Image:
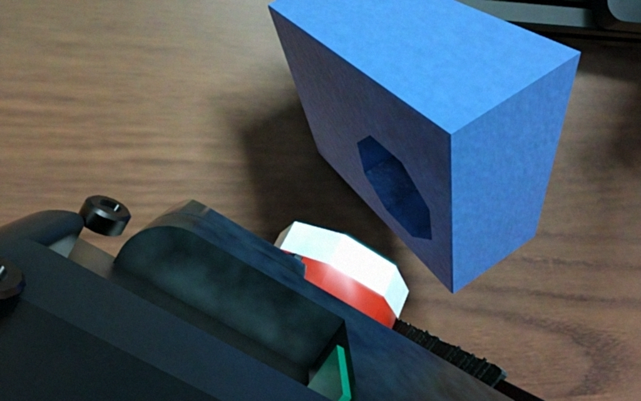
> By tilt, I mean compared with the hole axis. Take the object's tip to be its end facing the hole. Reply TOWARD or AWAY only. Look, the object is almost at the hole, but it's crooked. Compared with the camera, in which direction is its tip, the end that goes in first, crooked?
AWAY

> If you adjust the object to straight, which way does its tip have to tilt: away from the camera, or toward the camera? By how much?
Toward the camera, 13.6 degrees

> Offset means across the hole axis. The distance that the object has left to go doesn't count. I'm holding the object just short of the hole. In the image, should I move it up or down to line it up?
up

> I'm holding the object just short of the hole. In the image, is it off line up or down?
down

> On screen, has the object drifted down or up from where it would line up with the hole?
Down

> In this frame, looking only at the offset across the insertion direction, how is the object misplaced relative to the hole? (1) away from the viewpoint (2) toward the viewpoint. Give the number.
2

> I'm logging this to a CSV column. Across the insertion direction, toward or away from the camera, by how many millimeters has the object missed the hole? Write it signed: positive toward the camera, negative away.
14

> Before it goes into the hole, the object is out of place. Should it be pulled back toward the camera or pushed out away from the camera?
Pushed out

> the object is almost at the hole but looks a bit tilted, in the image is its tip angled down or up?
its tip is angled up.

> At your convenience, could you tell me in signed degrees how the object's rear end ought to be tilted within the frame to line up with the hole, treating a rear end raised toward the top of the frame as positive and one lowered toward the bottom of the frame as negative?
+28.9°
